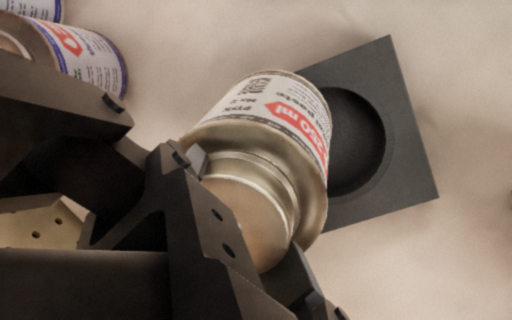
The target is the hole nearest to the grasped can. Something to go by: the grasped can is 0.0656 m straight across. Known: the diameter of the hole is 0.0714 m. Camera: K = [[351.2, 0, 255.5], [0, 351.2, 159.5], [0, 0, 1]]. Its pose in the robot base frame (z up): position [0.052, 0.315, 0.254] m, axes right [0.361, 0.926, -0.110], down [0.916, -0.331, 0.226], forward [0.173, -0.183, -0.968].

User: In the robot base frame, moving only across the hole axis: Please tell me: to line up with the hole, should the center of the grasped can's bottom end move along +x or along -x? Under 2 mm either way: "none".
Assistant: +x

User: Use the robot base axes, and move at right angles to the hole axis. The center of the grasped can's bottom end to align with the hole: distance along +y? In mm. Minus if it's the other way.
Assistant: 25.6

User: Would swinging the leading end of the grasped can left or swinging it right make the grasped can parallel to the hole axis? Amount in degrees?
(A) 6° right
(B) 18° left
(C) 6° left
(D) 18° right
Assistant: C

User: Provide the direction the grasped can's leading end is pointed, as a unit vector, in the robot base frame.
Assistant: [-0.18, 0.18, -0.97]

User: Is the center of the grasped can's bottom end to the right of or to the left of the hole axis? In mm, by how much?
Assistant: Left, 32.9 mm

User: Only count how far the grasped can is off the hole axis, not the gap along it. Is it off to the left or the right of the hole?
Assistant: left

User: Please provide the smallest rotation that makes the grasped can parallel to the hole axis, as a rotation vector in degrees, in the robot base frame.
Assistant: [-11, -11, 0]

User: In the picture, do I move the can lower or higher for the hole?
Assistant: Move it lower in the picture.

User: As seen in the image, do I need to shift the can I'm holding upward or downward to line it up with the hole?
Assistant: downward

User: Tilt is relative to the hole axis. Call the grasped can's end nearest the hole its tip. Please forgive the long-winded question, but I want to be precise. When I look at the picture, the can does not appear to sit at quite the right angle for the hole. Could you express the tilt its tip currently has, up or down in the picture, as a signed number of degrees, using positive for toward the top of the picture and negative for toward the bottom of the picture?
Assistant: +14°

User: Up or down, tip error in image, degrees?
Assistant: Up 14°
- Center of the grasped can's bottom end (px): (274, 126)
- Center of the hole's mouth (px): (327, 144)
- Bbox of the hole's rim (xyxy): [271, 87, 385, 197]
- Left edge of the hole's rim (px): (271, 143)
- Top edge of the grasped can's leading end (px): (272, 68)
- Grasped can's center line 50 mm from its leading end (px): (256, 165)
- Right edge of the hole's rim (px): (385, 145)
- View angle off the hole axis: 12°
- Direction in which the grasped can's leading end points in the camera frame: [0.21, -0.45, 0.87]
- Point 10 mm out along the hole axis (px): (328, 147)

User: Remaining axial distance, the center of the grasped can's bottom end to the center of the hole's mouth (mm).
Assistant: Unclear from nearly end-on: probably 13 to 37 mm. A look from the side would help.
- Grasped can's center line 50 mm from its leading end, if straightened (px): (267, 141)
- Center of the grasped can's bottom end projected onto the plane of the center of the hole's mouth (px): (276, 121)
